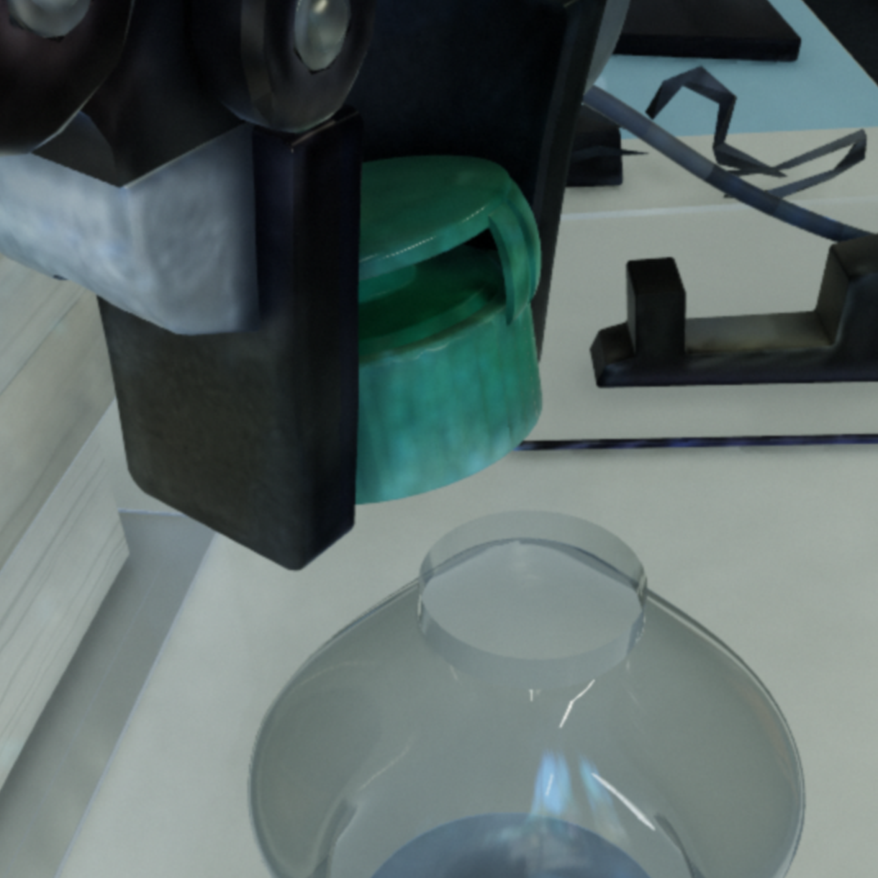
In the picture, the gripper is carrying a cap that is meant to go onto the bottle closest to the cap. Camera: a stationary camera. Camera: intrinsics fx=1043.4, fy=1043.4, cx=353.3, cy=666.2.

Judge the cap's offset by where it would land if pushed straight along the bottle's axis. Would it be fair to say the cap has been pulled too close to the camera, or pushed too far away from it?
pushed
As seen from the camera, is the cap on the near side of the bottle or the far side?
far
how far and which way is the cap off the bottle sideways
14.3 mm left
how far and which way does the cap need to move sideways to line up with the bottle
14.3 mm right
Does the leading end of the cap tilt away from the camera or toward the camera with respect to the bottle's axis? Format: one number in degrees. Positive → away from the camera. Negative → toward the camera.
-6.3
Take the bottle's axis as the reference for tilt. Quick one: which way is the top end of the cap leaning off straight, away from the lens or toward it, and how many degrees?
Away from the lens, 6.3°
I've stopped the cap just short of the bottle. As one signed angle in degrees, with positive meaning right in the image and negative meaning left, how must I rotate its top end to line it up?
8.9°
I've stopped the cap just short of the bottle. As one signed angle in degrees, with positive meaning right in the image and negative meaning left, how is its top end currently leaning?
-8.9°
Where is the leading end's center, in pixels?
(389, 426)
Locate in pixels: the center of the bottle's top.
(529, 609)
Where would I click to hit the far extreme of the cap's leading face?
(400, 363)
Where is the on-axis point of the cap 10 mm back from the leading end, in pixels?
(369, 328)
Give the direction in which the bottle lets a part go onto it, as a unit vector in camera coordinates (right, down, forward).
[0.07, 0.70, 0.71]
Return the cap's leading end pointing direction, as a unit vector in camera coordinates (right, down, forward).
[0.21, 0.77, 0.61]
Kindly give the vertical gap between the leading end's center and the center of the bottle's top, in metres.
0.0189 m
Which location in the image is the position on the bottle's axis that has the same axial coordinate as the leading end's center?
(540, 459)
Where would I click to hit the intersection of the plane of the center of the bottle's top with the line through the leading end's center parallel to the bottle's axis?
(397, 573)
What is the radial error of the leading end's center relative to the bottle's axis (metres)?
0.0155 m
